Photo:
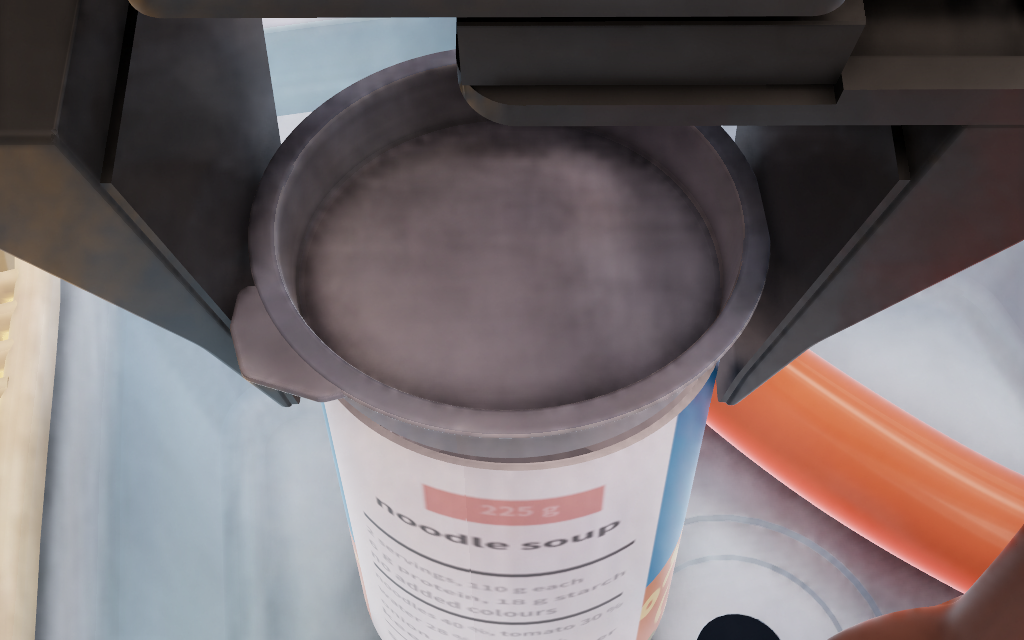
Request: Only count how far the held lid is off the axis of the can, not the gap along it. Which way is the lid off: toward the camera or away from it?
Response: Toward the camera, 5.1 mm.
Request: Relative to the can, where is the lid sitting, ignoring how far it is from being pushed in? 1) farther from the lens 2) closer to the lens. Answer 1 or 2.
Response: 2
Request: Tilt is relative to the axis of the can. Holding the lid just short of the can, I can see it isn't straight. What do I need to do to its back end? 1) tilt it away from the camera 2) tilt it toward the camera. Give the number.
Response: 1
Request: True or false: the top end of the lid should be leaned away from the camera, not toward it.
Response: True
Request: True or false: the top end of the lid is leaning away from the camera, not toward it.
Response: False
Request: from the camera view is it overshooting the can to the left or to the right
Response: to the left
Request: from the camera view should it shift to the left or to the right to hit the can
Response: to the right
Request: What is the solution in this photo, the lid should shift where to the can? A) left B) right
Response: B
